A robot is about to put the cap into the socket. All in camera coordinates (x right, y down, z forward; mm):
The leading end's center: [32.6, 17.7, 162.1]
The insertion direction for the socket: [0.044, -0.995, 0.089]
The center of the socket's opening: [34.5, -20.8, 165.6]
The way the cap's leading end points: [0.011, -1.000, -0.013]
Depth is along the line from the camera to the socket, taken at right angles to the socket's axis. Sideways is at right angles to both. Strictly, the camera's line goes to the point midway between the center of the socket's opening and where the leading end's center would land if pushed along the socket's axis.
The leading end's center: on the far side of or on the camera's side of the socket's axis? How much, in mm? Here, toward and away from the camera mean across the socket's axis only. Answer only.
Camera's side, 0.2 mm
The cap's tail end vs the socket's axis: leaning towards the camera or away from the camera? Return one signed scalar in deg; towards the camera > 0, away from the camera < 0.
-6
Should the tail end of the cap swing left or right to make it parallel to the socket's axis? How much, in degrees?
Left, 1°
